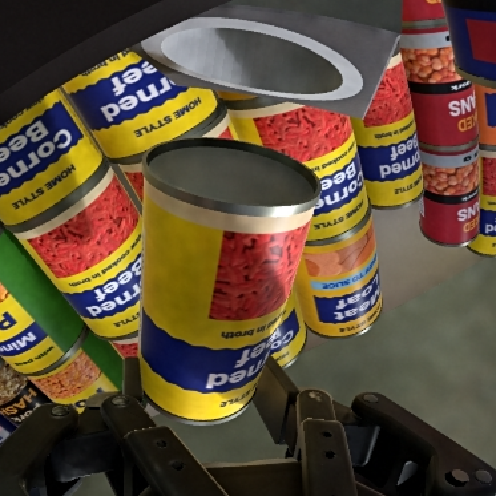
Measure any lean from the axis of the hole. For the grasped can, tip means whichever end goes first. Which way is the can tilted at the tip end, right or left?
Left
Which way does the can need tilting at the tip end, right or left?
Right
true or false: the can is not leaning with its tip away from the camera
true
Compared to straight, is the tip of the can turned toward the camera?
Yes
